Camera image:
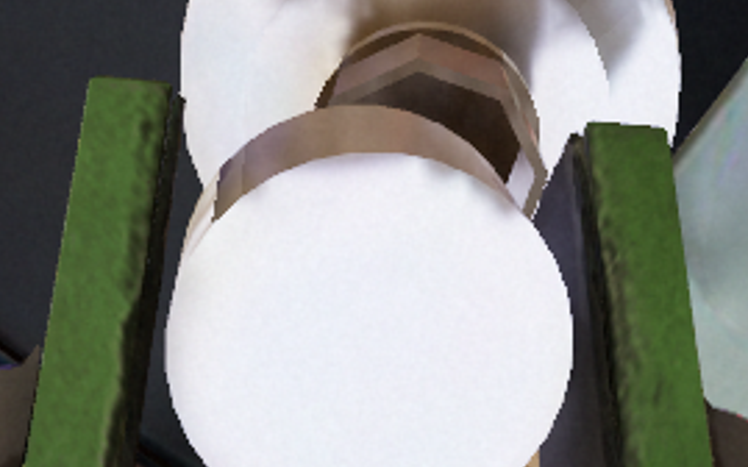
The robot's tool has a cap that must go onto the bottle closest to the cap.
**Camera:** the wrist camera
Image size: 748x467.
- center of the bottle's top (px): (422, 180)
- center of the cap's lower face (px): (355, 273)
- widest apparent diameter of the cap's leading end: 347 px
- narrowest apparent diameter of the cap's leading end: 328 px
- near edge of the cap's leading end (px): (369, 104)
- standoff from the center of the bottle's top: 22 mm
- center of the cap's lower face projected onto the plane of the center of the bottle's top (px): (366, 205)

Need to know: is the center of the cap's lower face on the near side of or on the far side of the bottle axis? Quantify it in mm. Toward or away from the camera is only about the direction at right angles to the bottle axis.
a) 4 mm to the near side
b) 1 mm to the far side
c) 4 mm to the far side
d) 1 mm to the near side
c

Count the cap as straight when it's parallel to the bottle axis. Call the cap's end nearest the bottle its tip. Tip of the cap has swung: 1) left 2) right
1

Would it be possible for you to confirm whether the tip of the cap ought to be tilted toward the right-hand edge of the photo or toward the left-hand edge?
It ought to be tilted toward the right-hand edge.

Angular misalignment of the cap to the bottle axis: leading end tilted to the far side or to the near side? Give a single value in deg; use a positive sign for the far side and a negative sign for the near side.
1
